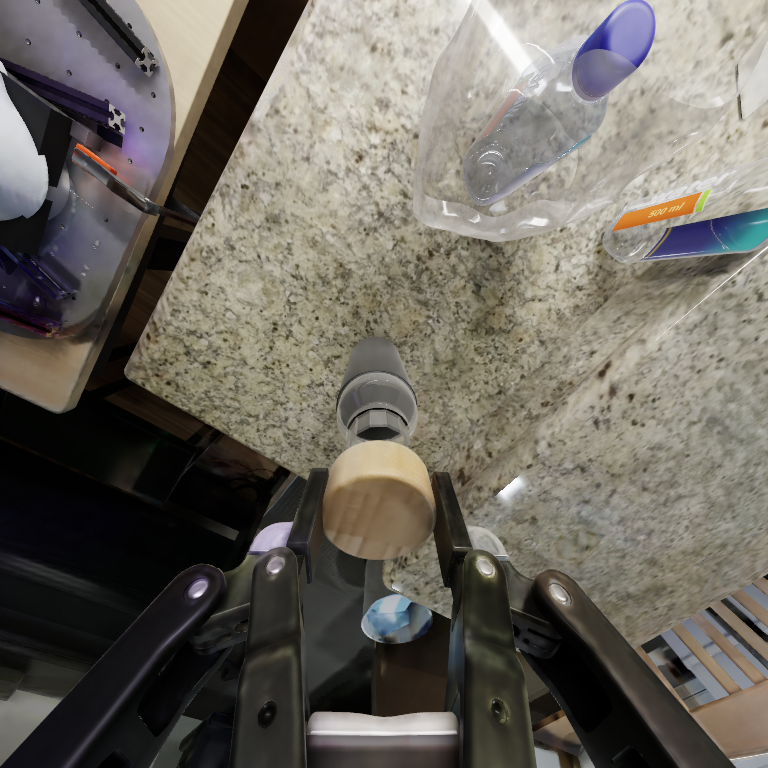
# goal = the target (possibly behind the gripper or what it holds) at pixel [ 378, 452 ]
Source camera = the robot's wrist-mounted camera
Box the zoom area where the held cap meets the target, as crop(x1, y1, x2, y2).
crop(280, 360, 480, 560)
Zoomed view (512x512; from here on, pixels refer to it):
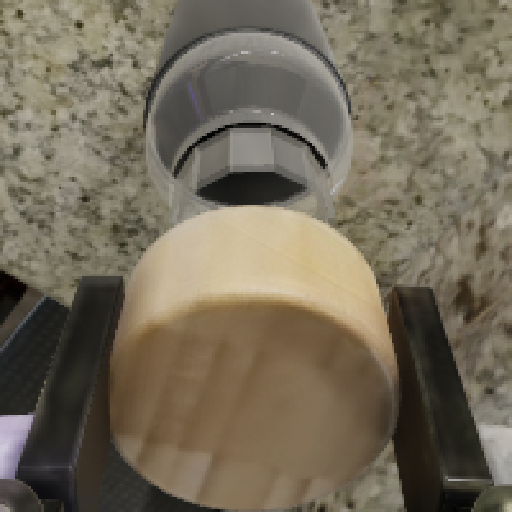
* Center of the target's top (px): (253,237)
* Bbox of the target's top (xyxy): [169, 164, 336, 305]
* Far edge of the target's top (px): (255,306)
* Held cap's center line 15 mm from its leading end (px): (252,373)
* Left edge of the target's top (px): (167,241)
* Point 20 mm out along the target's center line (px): (255,290)
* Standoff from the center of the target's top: 38.5 mm
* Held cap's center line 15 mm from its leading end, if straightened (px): (254,372)
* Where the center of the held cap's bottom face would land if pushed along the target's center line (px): (248,202)
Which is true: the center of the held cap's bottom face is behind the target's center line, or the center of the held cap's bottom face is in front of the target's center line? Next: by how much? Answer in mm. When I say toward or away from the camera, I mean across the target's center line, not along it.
10.4 mm in front
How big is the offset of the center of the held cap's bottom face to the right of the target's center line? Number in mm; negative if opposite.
-0.8
